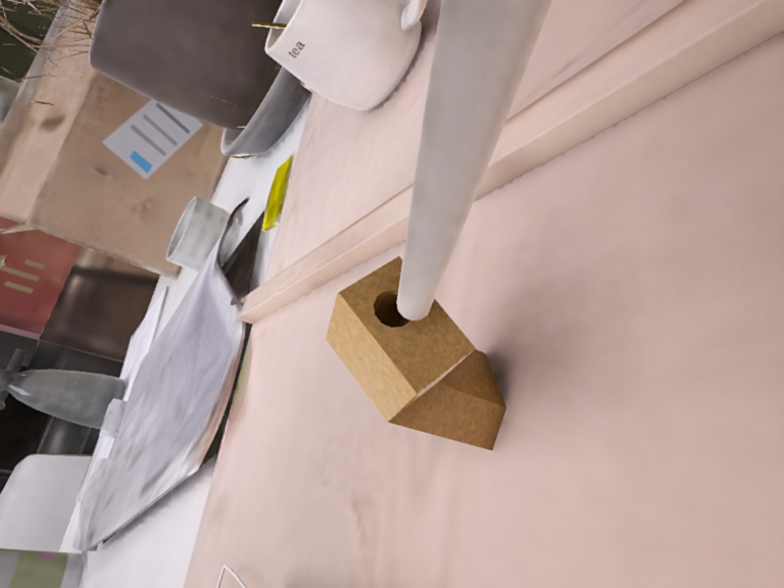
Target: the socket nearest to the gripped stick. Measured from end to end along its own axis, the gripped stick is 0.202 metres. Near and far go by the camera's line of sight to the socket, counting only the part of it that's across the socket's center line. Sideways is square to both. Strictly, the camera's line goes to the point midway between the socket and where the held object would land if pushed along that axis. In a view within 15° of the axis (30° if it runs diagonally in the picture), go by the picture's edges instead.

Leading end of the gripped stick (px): (413, 305)
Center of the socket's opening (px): (393, 308)
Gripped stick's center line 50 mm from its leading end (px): (454, 153)
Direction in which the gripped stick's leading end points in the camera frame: [-0.07, 0.45, 0.89]
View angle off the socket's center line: 27 degrees
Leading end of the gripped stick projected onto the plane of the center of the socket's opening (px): (410, 310)

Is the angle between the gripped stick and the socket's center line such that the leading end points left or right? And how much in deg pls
Right, 7 degrees

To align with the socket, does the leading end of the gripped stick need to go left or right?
Left

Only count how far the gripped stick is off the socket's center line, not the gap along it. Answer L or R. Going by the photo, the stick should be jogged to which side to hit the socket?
L
